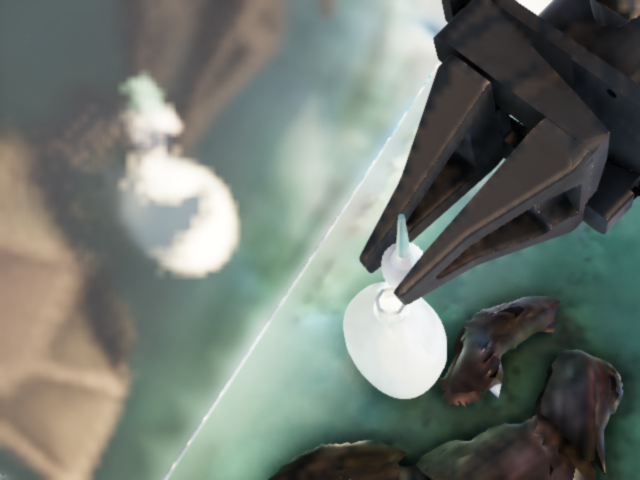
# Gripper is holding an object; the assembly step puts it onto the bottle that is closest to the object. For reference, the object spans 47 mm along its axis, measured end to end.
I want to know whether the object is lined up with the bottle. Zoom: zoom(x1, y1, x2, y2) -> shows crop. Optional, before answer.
zoom(320, 190, 460, 330)
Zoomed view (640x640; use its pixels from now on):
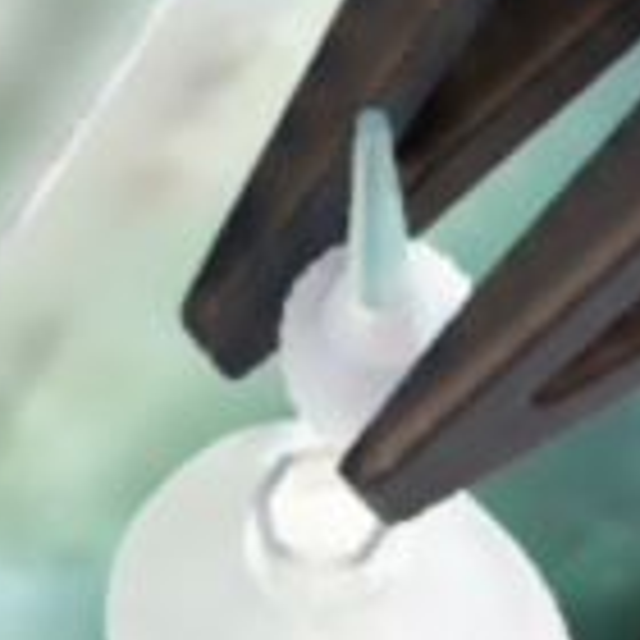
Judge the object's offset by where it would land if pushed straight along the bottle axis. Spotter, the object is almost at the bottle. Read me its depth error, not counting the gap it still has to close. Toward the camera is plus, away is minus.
-6 mm
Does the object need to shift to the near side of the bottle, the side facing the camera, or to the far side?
near
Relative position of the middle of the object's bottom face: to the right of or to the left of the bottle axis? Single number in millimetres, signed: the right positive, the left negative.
6
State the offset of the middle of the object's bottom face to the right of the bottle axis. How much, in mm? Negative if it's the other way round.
6
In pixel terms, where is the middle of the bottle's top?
(324, 509)
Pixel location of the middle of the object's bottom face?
(383, 371)
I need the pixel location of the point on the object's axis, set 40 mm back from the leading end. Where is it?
(374, 164)
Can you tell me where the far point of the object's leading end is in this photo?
(375, 280)
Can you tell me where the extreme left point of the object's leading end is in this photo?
(284, 378)
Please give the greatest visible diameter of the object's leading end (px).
199 px
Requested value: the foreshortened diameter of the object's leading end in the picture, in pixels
182 px
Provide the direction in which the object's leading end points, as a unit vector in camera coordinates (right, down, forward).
[0.11, 0.41, 0.90]
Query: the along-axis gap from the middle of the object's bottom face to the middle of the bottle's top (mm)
14 mm
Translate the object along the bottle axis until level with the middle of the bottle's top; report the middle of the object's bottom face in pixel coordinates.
(387, 433)
